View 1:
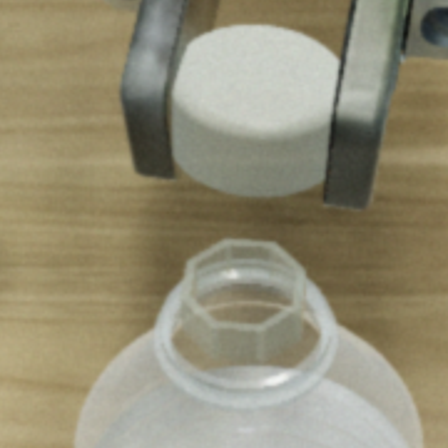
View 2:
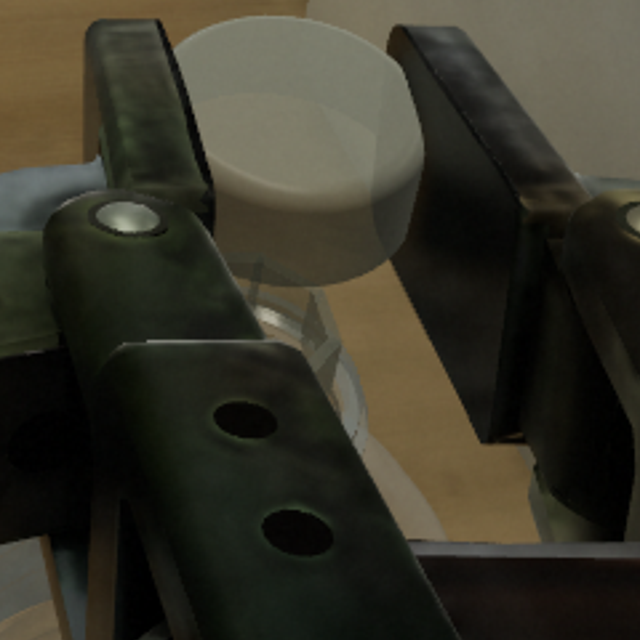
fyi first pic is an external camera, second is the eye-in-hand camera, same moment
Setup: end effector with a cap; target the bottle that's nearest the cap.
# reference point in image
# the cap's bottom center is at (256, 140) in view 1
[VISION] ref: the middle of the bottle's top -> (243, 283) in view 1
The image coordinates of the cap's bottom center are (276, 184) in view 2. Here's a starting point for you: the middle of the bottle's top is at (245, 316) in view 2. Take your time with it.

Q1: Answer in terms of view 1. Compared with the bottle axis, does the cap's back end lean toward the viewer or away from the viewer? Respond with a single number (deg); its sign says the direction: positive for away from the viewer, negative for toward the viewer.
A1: 4

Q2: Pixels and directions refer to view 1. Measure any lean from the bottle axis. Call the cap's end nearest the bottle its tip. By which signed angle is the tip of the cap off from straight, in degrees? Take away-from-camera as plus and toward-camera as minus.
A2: -4°

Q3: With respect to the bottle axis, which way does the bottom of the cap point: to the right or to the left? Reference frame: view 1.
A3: left

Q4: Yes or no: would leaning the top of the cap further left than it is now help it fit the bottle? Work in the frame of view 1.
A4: yes

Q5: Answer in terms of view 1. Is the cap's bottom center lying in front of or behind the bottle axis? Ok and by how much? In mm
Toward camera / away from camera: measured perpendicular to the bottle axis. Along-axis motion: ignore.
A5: behind, 6 mm

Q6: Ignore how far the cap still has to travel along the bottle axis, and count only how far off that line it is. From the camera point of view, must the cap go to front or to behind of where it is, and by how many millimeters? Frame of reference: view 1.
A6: To front, 6 mm

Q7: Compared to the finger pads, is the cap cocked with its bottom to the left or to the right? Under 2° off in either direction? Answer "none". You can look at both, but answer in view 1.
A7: none

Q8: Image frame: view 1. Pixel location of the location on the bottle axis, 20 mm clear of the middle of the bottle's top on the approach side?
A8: (240, 188)

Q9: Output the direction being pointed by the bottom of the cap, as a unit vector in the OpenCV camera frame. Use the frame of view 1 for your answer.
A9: [-0.09, 0.62, 0.78]

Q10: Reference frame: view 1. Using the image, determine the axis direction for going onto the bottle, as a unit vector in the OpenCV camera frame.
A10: [-0.04, 0.56, 0.83]

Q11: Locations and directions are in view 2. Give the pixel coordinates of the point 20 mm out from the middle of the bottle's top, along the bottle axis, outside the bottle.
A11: (272, 171)

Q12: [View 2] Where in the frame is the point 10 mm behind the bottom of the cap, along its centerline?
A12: (289, 107)

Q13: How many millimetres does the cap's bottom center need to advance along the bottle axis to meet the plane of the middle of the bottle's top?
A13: 24 mm

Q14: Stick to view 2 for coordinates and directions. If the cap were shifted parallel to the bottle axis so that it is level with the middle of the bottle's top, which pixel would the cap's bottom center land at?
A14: (242, 360)

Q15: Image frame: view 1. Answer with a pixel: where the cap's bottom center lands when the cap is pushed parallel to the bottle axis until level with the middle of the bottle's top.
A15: (258, 255)
